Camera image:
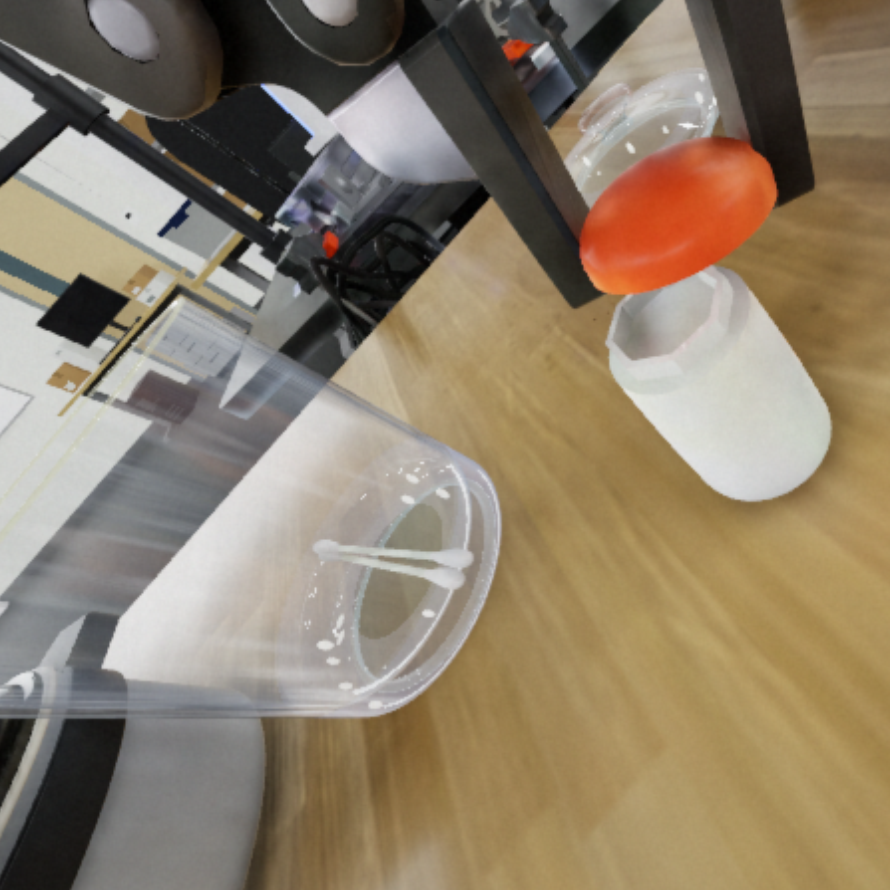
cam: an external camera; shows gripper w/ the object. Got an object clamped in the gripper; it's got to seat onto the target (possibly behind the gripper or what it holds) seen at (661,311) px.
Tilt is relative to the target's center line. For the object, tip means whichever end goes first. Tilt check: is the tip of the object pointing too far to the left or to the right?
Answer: left
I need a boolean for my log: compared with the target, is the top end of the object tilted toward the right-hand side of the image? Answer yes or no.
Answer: yes
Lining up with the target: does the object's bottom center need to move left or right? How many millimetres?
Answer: 9 mm left
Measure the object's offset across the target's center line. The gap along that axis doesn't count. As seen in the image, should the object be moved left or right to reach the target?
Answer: Left
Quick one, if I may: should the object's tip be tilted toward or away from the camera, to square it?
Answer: Away
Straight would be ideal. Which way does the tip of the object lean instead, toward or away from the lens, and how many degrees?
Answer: Toward the lens, 9°
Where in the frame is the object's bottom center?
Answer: [677, 233]
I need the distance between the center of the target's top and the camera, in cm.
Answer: 8.3 cm
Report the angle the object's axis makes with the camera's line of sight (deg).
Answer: 68
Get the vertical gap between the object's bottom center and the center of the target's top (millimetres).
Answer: 11
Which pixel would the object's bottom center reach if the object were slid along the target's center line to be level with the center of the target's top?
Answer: [710, 285]
